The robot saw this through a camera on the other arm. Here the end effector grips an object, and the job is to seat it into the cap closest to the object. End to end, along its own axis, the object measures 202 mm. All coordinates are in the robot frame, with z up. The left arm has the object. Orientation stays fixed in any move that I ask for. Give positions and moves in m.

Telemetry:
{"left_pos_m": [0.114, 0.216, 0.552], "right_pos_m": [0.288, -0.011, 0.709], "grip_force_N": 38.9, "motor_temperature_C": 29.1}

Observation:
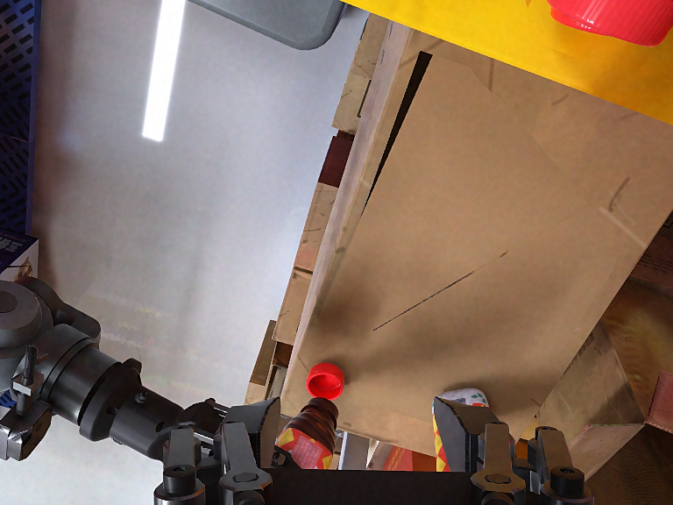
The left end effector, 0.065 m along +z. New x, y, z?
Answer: [0.114, 0.216, 0.617]
